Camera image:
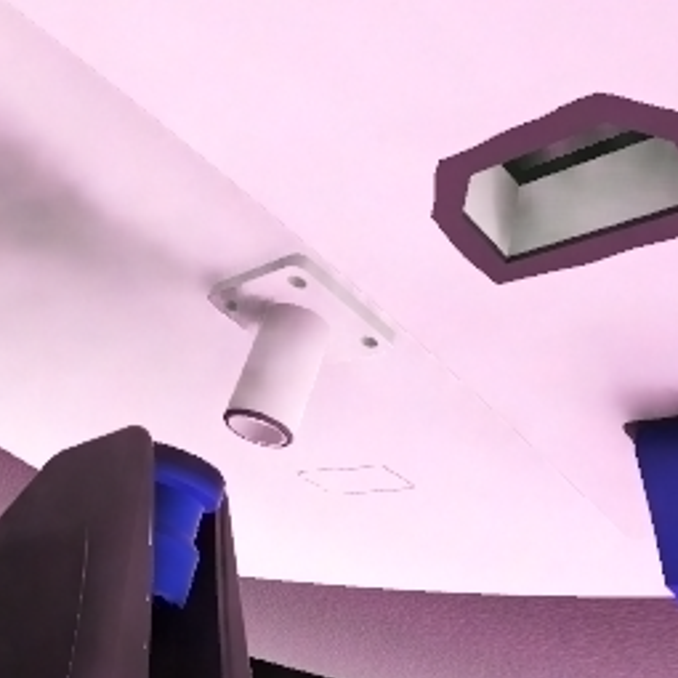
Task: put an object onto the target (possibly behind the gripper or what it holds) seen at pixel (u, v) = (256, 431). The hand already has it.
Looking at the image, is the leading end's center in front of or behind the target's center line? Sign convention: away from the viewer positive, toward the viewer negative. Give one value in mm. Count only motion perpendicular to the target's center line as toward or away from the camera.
-0.3

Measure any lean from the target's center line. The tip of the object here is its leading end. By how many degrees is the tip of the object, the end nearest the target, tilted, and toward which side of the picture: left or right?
5° to the left

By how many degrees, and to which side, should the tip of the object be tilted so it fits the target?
5° to the right
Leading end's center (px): (166, 463)
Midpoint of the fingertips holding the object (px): (143, 474)
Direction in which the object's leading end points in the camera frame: [0.29, -0.84, 0.46]
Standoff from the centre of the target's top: 7.5 mm
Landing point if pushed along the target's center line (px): (192, 404)
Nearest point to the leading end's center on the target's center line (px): (233, 491)
